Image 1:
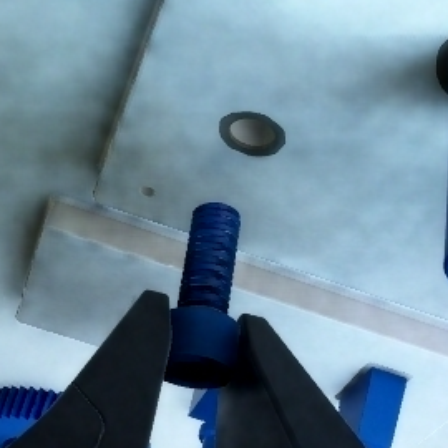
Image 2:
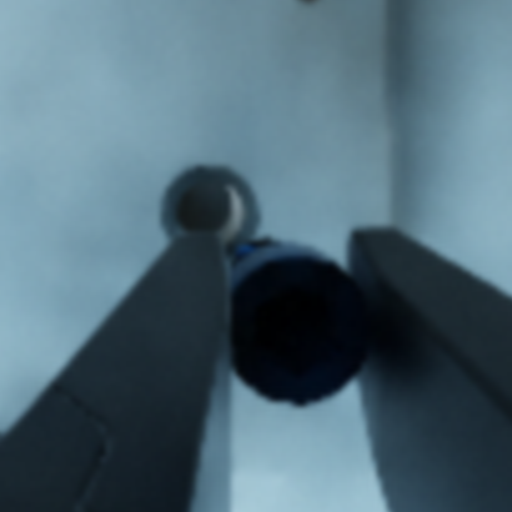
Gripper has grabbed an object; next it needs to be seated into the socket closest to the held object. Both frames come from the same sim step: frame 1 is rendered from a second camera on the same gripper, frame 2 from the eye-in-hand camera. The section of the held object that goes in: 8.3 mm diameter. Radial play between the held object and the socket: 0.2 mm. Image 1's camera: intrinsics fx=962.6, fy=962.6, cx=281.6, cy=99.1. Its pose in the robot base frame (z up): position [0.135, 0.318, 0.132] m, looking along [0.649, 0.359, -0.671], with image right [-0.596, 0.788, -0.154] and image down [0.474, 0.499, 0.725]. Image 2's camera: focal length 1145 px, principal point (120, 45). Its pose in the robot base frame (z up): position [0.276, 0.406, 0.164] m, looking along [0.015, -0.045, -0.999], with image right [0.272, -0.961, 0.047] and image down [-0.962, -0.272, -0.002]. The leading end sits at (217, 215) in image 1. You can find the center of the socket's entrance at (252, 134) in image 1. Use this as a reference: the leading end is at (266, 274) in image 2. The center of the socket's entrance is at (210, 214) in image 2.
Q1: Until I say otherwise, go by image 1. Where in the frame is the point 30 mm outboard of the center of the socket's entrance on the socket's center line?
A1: (220, 268)
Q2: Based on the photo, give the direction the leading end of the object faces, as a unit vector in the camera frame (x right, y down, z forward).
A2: [0.09, -0.77, 0.63]
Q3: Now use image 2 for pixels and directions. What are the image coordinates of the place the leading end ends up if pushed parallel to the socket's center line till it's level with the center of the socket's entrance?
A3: (235, 240)
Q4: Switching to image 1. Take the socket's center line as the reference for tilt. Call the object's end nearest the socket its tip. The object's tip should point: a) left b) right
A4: b
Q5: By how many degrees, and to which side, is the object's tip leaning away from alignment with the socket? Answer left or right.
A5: 4 degrees, left
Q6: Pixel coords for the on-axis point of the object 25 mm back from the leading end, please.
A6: (195, 353)
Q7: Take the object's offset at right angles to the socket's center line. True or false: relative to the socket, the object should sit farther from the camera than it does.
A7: True
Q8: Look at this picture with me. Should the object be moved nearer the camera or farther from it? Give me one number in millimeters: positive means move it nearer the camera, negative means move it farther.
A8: -4.0 mm
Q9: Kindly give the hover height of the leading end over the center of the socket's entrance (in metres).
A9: 0.0226 m
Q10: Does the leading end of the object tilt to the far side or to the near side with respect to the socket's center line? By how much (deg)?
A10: near side, 3 deg
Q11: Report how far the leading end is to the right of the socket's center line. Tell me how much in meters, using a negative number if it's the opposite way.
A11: -0.0027
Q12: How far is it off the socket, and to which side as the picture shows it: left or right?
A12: 2.7 mm to the left
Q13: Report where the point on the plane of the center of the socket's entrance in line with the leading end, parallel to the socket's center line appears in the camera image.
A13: (241, 117)
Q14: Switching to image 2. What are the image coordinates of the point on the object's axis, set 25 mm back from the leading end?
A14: (292, 322)
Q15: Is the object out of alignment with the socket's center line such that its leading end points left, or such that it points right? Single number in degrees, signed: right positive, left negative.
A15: 5
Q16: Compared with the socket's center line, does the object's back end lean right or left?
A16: left
